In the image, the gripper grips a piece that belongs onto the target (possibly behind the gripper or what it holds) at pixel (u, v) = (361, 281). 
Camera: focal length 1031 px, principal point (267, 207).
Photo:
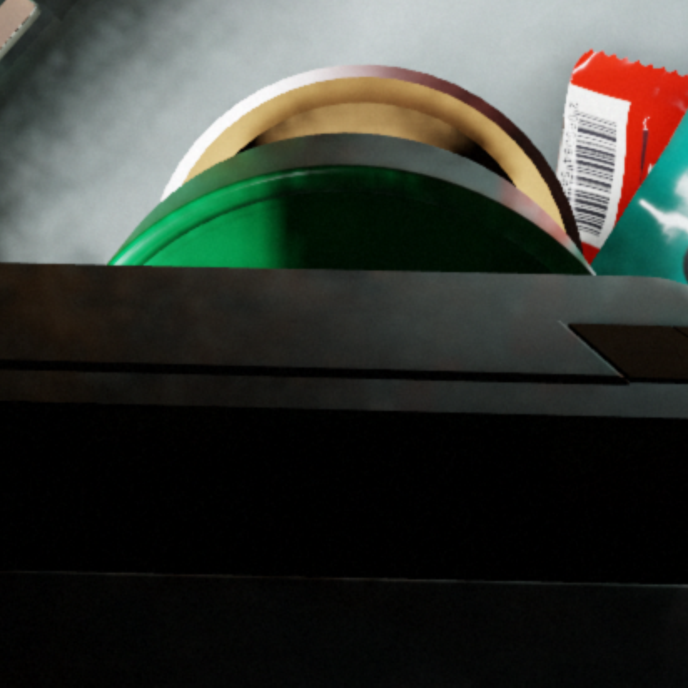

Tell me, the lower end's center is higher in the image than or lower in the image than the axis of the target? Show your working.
Lower end at (345, 401), target at (361, 281)
Gap along the axis ≈ 9.6 mm
Pushed straight on, it lands at (346, 393)
Its miss has a component of 112.7 px down in the image
Scale that way ≈ 7.54 px/mm
Offset = 112.7 / 7.54 = 14.9 mm
Final answer: lower
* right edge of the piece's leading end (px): (624, 404)
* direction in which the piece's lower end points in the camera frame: [0.09, -0.21, 0.97]
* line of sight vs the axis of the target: 1°
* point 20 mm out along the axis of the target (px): (361, 279)
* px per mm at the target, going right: 7.5
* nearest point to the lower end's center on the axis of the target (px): (361, 280)
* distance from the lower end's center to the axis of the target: 15.1 mm
